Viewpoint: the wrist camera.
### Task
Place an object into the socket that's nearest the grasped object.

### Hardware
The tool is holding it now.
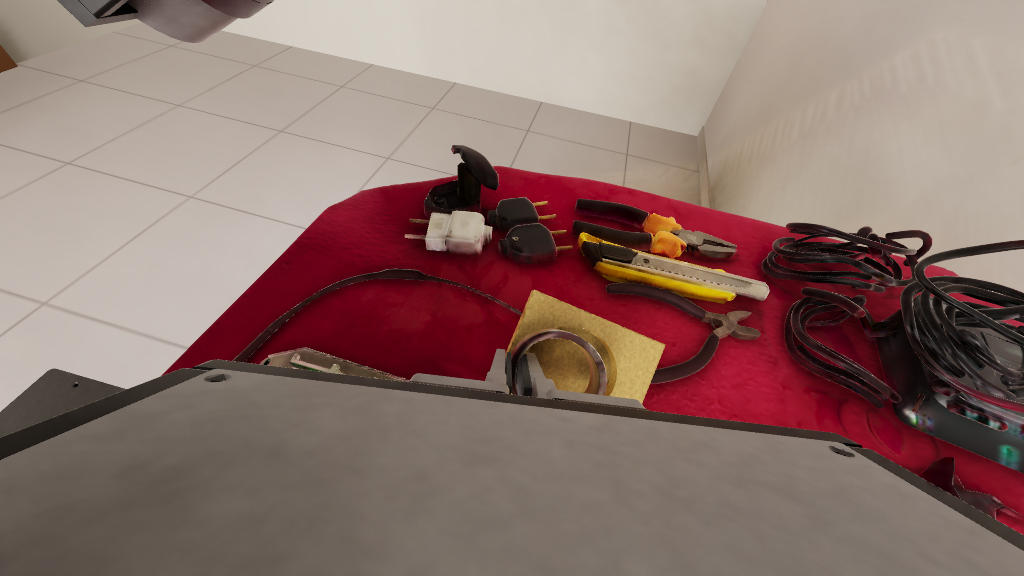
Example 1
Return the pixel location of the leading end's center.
(552, 371)

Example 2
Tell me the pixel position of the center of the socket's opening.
(571, 369)

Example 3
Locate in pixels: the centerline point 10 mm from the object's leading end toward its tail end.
(555, 375)

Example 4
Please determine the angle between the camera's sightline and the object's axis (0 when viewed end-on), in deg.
13

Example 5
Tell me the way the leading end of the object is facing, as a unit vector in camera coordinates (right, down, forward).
[-0.03, 0.03, 1.00]

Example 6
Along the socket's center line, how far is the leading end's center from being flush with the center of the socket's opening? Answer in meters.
Unclear from nearly end-on: probably 0.000 to 0.006 m. A side view would settle it.

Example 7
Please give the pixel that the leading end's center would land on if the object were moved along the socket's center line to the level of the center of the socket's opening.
(552, 370)

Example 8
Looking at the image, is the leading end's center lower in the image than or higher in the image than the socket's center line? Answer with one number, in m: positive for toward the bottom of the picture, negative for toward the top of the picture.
0.000
